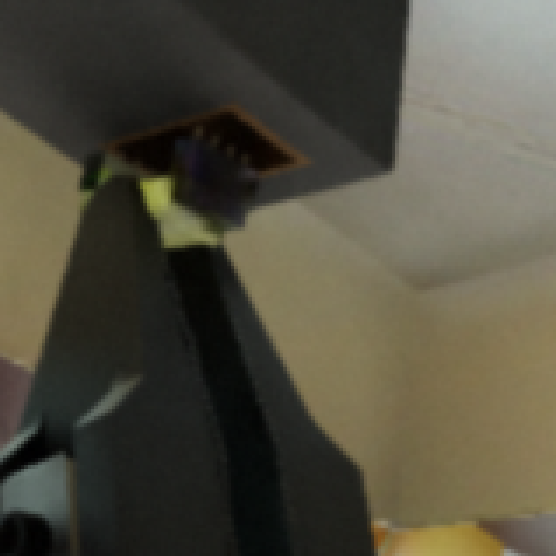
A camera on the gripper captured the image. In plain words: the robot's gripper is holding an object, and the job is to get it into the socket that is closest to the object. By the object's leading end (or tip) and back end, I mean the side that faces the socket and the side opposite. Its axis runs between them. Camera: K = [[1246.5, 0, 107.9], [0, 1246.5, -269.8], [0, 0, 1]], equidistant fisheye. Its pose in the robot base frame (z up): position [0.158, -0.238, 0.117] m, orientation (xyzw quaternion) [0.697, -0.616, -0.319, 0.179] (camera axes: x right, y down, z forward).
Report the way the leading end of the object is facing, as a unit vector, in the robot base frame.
[0.13, 0.01, -0.99]

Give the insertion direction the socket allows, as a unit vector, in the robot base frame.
[0.00, 0.00, -1.00]

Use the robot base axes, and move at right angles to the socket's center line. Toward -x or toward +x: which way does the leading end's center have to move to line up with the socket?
-x

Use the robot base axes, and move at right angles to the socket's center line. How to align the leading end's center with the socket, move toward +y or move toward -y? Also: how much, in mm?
-y, 3.1 mm

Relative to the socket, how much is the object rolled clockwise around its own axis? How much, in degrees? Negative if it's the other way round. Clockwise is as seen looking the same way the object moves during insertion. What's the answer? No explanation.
2.5

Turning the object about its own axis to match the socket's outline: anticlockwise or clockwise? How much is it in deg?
Anticlockwise, 2.5 degrees

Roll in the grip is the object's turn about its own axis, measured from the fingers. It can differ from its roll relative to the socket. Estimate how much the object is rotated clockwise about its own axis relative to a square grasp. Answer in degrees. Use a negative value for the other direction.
5.4

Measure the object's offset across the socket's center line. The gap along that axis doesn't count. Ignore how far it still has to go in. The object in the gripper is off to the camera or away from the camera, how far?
To the camera, 2.3 mm.

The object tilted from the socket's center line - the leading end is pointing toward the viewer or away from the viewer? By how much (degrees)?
Toward, 7.7 degrees

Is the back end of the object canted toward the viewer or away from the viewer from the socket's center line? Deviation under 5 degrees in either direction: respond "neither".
Away
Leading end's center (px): (175, 150)
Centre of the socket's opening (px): (203, 155)
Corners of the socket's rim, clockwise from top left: (112, 146), (229, 111), (297, 162), (179, 193)
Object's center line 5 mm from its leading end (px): (166, 191)
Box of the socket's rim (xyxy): [112, 111, 297, 193]
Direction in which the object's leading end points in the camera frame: [0.21, -0.74, 0.64]
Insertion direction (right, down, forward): [0.22, -0.64, 0.73]
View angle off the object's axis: 68.3 degrees
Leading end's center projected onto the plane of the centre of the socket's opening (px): (177, 139)
